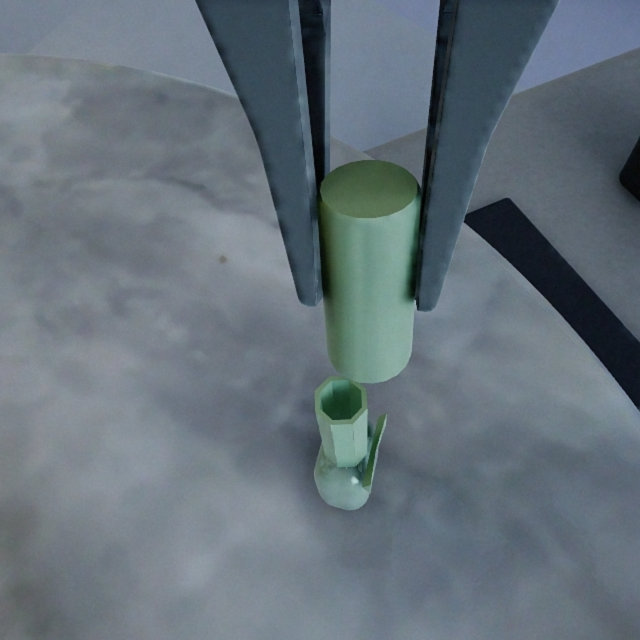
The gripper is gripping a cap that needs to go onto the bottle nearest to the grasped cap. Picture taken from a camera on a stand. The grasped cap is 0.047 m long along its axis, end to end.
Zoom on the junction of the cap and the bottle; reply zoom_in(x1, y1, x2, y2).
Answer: zoom_in(190, 90, 520, 420)
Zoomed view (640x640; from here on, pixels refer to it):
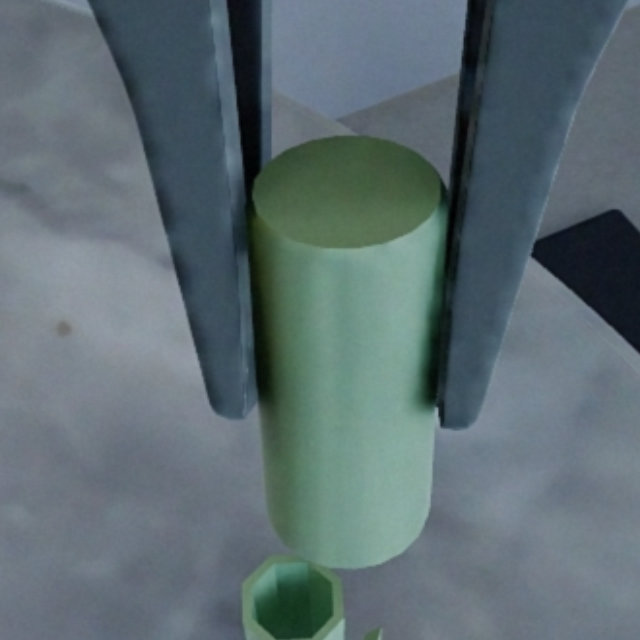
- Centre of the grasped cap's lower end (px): (346, 501)
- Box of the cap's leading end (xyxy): [266, 439, 428, 569]
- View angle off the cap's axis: 37°
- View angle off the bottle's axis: 23°
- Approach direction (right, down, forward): [0.08, 0.51, 0.85]
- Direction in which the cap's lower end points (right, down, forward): [0.07, 0.65, 0.76]
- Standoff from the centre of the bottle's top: 27.2 mm
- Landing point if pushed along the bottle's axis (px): (346, 586)
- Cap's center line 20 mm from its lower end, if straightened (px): (347, 415)
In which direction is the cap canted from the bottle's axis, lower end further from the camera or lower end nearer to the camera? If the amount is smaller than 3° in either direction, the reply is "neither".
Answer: Nearer
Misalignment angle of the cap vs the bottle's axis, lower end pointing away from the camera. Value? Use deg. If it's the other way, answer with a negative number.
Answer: -9
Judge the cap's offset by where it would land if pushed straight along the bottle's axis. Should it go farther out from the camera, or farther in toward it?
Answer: Farther in toward the camera, 1.7 mm.
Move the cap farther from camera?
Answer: No
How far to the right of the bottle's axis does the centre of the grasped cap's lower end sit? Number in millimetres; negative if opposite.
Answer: 8.1
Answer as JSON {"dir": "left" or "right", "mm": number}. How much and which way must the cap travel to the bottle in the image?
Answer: {"dir": "left", "mm": 8.1}
